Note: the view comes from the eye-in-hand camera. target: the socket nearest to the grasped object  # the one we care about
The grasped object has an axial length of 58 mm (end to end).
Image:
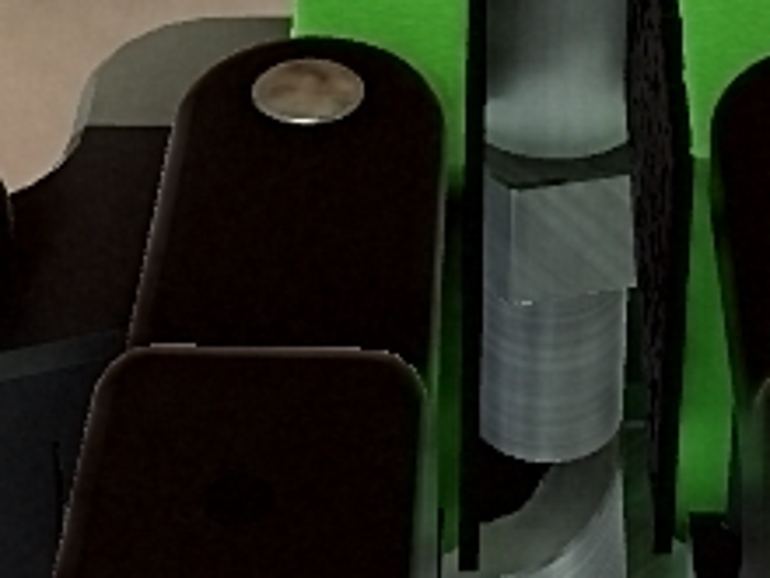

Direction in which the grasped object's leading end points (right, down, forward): [-0.02, 0.88, 0.48]
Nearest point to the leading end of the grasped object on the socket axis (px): (465, 413)

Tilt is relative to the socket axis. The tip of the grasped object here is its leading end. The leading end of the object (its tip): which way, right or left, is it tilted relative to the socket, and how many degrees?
Left, 5°
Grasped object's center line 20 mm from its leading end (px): (552, 166)
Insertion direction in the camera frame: [0.05, 0.73, 0.69]

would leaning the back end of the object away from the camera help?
no

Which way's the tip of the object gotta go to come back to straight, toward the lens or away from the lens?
Away
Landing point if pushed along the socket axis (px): (549, 452)

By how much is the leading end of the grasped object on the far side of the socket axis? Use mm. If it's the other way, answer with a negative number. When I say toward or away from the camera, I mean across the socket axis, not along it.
-0.7

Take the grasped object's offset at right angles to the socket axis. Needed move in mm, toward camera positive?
-0.7 mm
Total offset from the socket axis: 5.3 mm
